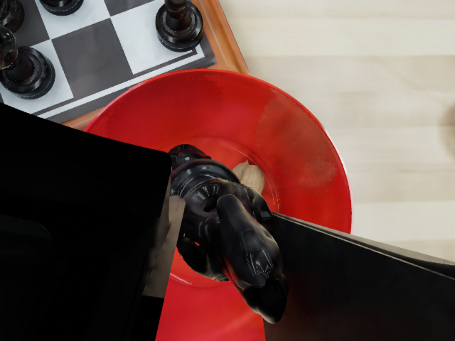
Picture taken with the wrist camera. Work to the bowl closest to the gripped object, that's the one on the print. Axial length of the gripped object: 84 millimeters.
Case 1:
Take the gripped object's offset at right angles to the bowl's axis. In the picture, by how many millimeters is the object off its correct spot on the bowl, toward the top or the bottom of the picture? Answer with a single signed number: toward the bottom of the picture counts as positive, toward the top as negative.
-5.6 mm
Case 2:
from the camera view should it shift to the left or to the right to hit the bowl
to the right
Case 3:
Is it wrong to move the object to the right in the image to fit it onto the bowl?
No
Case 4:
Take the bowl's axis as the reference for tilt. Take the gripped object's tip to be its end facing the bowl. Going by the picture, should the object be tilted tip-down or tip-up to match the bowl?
tip-down
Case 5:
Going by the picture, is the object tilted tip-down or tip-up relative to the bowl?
tip-up
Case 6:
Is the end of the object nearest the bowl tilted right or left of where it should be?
left
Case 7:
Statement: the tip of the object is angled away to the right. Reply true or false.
false
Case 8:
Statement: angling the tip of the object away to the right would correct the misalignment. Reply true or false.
true
